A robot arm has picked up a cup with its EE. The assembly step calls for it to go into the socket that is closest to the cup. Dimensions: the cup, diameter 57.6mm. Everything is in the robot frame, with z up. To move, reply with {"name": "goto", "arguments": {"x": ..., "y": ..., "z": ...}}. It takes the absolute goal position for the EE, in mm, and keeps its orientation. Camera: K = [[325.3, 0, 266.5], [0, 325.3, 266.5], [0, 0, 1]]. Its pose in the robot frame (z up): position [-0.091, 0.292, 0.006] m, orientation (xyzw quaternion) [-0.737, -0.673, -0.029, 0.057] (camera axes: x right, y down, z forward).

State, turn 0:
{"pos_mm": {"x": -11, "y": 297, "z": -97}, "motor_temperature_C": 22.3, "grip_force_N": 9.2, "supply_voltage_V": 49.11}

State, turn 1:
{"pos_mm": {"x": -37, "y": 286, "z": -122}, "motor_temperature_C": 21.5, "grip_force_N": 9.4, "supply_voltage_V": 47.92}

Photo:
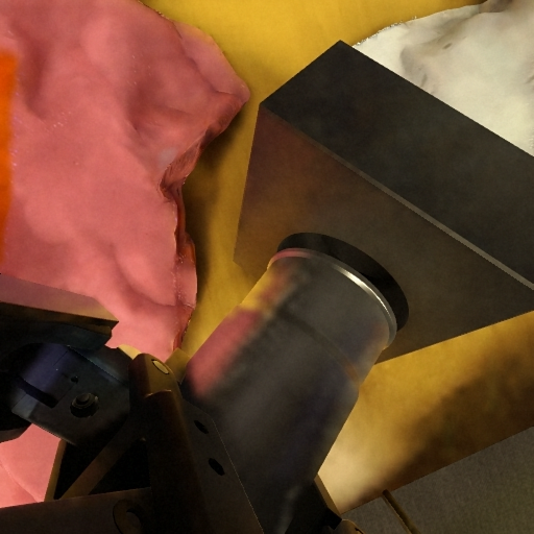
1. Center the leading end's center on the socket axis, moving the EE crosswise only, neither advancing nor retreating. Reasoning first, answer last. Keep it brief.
Now at {"x": -37, "y": 286, "z": -122}
Move by {"x": 1, "y": 0, "z": -2}
x: -37 + 1 = -36
y: 286 + 0 = 286
z: -122 - 2 = -124
=> {"name": "goto", "arguments": {"x": -36, "y": 286, "z": -124}}
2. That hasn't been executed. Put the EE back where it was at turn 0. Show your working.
Now at {"x": -37, "y": 286, "z": -122}
Move by {"x": 26, "y": 11, "z": 25}
x: -37 + 26 = -11
y: 286 + 11 = 297
z: -122 + 25 = -97
=> {"name": "goto", "arguments": {"x": -11, "y": 297, "z": -97}}
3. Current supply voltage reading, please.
47.92 V
